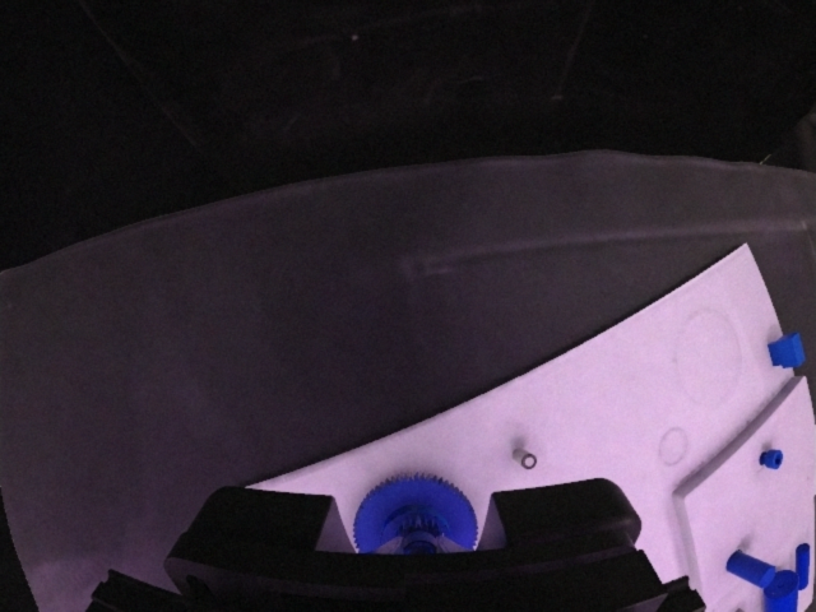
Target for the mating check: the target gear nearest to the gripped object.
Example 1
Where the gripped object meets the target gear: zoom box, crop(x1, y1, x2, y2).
crop(360, 450, 500, 590)
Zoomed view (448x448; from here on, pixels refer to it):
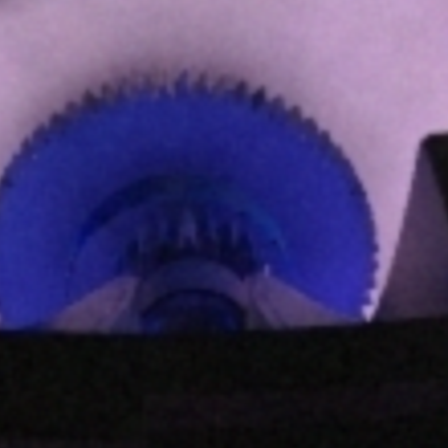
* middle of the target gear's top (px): (179, 296)
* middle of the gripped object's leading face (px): (190, 276)
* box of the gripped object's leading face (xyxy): [114, 210, 267, 340]
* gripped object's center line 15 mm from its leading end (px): (193, 321)
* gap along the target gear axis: 1.5 mm
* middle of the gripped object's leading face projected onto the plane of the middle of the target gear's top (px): (190, 273)
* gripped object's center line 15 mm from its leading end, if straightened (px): (191, 319)
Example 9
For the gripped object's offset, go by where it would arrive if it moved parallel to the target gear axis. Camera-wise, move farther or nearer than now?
Farther
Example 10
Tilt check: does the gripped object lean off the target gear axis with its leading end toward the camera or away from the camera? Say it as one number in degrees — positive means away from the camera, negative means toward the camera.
-1
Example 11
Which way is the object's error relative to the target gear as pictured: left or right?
Right
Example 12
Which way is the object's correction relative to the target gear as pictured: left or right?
Left
